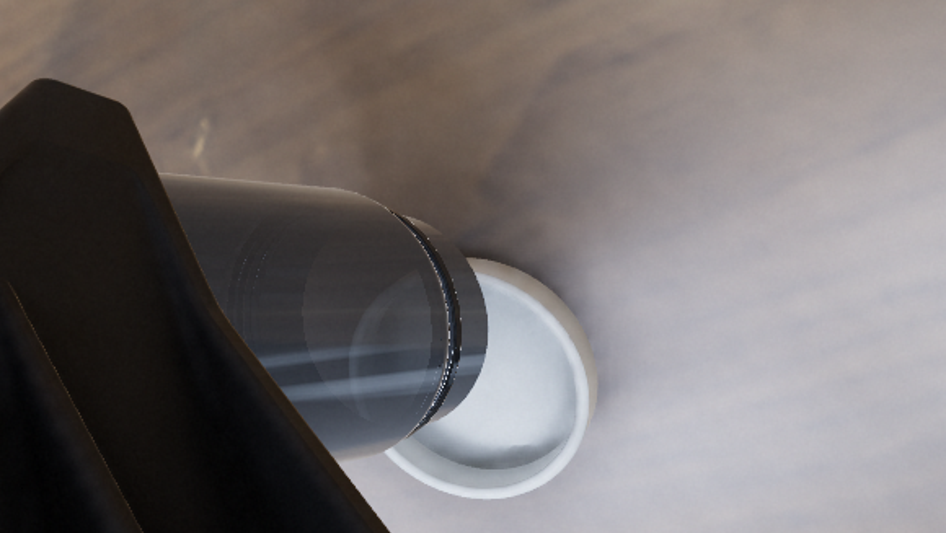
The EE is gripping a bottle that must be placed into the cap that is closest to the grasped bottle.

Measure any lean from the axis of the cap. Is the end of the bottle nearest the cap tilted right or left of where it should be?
right

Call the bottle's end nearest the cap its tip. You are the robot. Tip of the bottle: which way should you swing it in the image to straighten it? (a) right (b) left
b

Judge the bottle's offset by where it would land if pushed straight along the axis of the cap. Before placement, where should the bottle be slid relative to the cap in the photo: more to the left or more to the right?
It should be slid more to the right.

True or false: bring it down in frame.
True

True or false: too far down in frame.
False

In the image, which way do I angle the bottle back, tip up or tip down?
Tip up

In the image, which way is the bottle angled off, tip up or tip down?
Tip down

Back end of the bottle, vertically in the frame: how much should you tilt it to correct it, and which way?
9°, down
